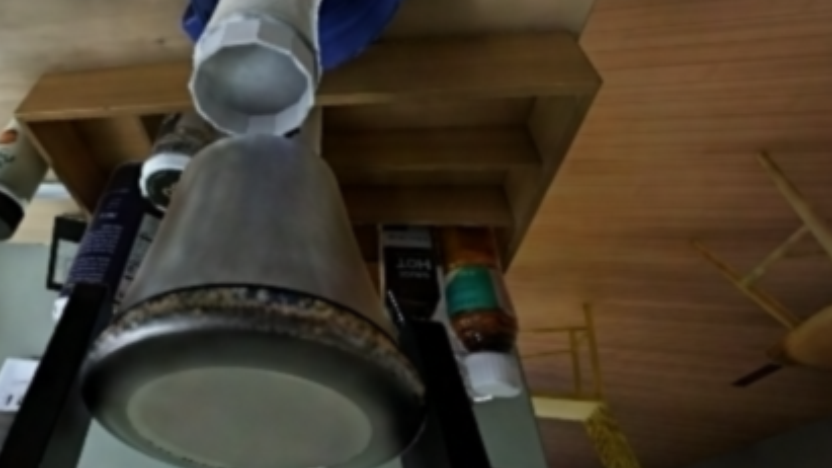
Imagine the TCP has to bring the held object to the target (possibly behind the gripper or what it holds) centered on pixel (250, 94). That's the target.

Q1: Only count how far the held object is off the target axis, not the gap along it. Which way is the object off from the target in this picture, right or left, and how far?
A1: Right, 8.1 mm
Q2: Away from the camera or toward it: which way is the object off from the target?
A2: away
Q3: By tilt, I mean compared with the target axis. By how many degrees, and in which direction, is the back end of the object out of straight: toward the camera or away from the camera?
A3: 11°, toward the camera
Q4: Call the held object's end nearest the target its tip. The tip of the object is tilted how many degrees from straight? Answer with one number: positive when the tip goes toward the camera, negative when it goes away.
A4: -11°
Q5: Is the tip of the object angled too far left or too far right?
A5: Too far left
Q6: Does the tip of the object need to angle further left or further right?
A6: Further right
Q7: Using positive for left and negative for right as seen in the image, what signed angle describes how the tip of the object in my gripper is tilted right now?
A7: 4°
